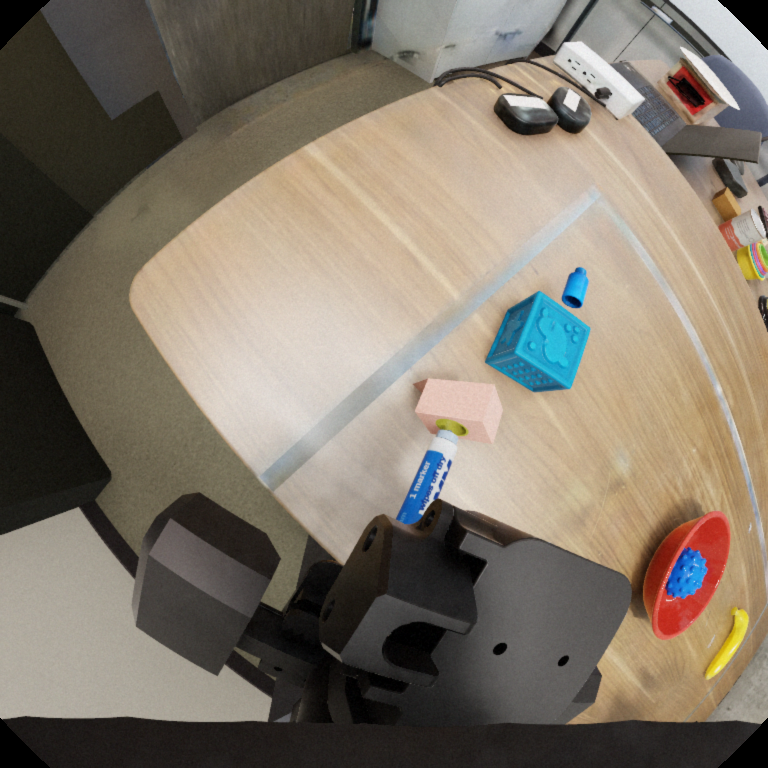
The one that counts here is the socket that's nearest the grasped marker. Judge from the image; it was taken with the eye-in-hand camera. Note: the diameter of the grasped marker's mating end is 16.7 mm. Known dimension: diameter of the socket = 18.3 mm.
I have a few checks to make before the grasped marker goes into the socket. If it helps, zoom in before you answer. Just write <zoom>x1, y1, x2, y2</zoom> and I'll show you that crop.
<zoom>370, 390, 500, 520</zoom>
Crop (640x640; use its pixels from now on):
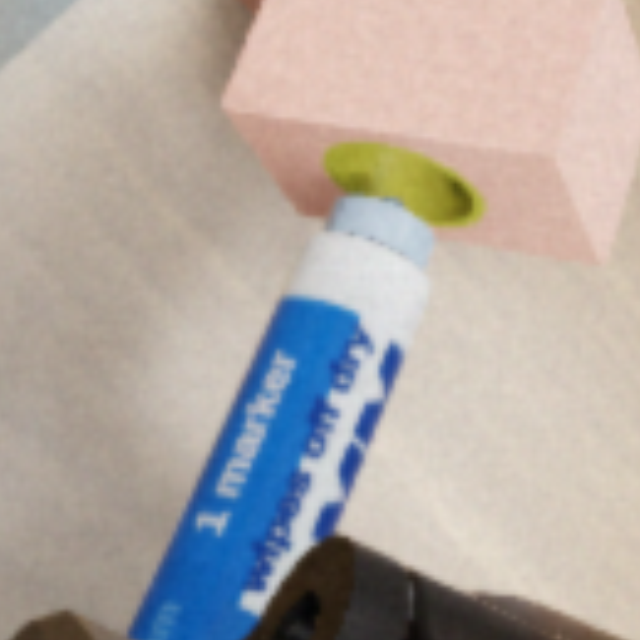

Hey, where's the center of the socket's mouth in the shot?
[403, 185]

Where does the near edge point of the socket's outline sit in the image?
[414, 157]

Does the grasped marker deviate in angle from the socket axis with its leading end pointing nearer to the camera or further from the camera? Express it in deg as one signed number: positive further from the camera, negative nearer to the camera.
1

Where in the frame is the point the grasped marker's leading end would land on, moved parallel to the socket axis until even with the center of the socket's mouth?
[401, 178]

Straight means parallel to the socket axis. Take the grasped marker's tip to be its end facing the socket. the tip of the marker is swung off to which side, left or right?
right

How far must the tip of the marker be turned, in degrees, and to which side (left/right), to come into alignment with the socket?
2 degrees, left

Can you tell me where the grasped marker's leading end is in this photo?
[394, 197]

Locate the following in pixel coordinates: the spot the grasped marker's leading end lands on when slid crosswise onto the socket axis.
[396, 205]

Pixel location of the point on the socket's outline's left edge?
[334, 161]

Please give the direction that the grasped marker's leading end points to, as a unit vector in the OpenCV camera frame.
[0.42, -0.80, 0.43]

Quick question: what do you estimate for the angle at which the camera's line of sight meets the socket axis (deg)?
67 deg
